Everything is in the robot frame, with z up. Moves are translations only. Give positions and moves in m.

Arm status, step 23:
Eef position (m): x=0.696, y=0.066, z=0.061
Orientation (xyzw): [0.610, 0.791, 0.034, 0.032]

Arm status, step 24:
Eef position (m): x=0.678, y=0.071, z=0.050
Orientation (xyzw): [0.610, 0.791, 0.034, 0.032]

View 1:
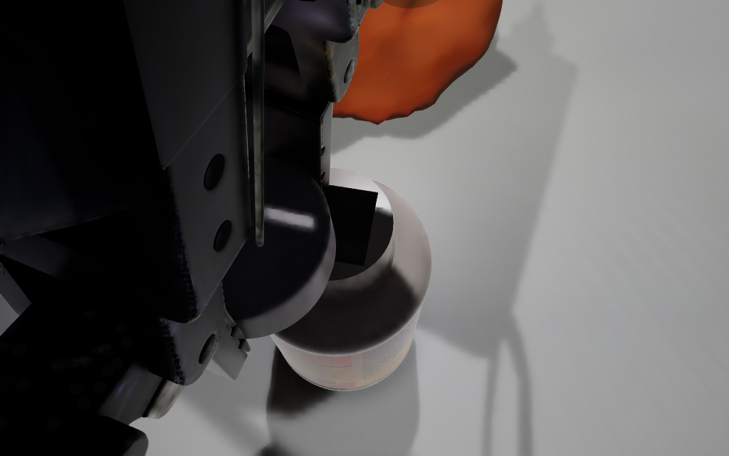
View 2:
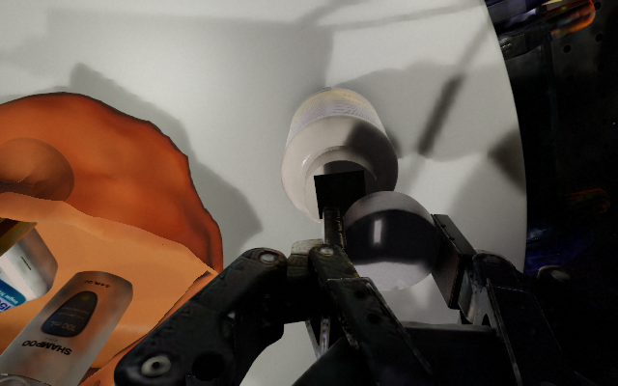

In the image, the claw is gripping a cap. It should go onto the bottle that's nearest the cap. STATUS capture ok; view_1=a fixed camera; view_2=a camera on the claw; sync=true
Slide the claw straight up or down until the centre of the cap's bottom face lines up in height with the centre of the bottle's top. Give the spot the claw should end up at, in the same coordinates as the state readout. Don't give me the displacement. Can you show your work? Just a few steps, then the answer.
Now at x=0.678, y=0.071, z=0.050
Move by x=0.000, y=0.000, z=-0.007
x: 0.678 + 0.000 = 0.678
y: 0.071 + 0.000 = 0.071
z: 0.050 - 0.007 = 0.043
=> x=0.678, y=0.071, z=0.043

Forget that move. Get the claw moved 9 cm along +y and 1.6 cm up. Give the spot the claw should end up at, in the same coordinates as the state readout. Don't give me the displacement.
x=0.678, y=0.161, z=0.066
